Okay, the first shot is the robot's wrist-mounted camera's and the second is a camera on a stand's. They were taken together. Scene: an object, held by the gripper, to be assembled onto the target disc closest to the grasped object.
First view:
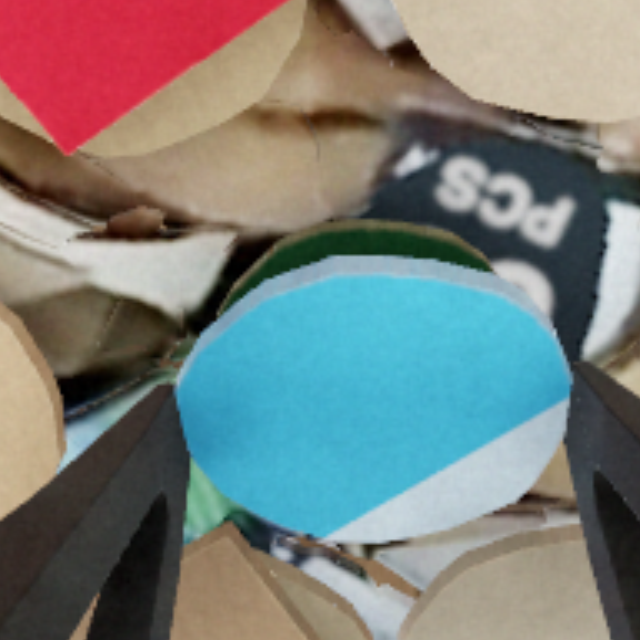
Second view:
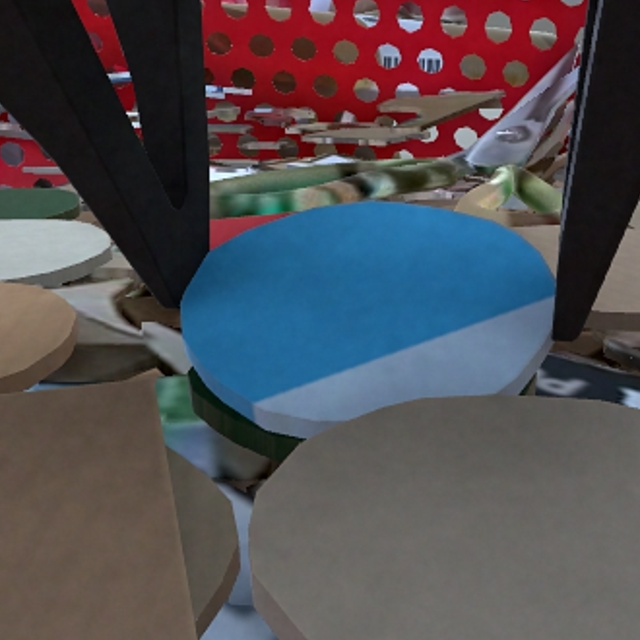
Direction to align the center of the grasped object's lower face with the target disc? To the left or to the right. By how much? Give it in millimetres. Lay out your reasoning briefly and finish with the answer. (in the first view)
Leading end at (374, 403), target disc at (372, 381)
Gap along the axis ≈ 8.1 mm
Pushed straight on, it lands at (372, 376)
Its miss has a component of 0.6 px to the right
Scale that way ≈ 6.36 px/mm
Offset = 0.6 / 6.36 = 0.1 mm
Answer: 0.1 mm left

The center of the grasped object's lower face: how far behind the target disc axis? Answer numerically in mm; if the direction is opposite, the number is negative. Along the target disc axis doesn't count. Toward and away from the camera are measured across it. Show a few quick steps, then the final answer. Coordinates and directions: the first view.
The first view: leading end at (374, 403), target disc at (372, 381)
The second view: leading end at (364, 312), target disc at (362, 363)
Let g be the gap along the axis, d the offset away from the first view's camera, and s the offset to the right in the first view
s ≈ 0.1 mm
In the first view it looks 3.3 mm out along the axis: 0.48 g + 0.87 d = 3.3
In the second view it looks 7.7 mm out along the axis: 0.91 g - 0.4 d - 0.08 s = 7.7
Solving: g = 8.2 mm, d = -0.7 mm
Answer: -0.7

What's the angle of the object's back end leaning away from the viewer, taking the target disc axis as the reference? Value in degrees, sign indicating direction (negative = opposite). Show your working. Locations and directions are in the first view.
If it were straight, the object would be seen about 31° from end-on
It's seen about 47° from end-on
Its back end leans 47 - 31 = 16° away from the viewer, so its leading end points toward the viewer
Answer: 16

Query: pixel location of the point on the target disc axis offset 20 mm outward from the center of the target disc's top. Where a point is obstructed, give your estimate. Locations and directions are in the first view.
(377, 455)

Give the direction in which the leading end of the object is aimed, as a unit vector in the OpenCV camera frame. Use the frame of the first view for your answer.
[-0.03, -0.52, 0.85]

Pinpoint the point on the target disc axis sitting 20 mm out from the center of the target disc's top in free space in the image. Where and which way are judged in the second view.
(363, 238)

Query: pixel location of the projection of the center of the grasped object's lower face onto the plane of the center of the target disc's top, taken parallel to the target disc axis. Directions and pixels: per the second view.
(363, 361)

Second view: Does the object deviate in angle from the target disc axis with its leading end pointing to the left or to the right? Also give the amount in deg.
3° right

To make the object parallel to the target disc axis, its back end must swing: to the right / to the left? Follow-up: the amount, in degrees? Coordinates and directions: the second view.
3° right
